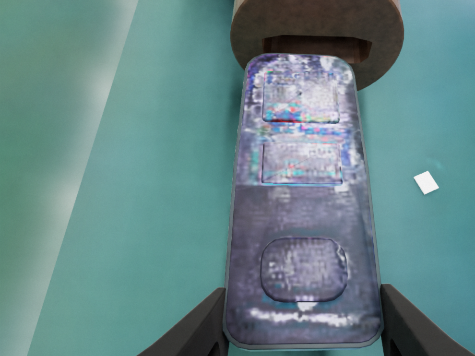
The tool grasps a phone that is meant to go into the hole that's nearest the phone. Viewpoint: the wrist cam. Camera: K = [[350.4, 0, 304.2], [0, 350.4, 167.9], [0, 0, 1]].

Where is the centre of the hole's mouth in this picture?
[316, 49]
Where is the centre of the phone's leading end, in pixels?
[299, 60]
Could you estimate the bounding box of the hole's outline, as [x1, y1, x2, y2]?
[262, 34, 371, 63]
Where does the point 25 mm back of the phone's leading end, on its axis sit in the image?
[300, 103]
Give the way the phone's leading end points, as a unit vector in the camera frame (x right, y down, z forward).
[-0.02, -0.86, 0.51]
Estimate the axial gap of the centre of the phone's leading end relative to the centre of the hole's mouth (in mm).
13
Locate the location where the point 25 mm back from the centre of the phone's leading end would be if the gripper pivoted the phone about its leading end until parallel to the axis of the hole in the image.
[298, 107]
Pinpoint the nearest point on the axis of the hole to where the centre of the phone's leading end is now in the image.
[316, 71]
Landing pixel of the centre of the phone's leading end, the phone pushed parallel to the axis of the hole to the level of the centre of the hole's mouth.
[299, 39]
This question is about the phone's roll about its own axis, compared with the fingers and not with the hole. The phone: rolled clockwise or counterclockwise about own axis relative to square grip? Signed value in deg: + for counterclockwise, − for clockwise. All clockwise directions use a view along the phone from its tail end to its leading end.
-5
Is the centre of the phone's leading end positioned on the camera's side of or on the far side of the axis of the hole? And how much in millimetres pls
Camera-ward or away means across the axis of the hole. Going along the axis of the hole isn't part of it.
7 mm to the camera's side
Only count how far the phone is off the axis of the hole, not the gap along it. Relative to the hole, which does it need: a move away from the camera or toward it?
away
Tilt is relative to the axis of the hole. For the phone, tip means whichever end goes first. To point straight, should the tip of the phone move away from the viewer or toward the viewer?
toward
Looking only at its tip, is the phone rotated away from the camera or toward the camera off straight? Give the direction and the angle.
Away from the camera, 6°
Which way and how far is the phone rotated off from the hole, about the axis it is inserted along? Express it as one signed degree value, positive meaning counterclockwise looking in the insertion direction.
-2°
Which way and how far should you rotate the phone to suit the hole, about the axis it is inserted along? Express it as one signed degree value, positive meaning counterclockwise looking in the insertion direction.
+2°
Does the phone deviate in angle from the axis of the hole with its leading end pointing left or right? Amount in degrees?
2° left
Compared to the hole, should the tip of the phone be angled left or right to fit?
Right.
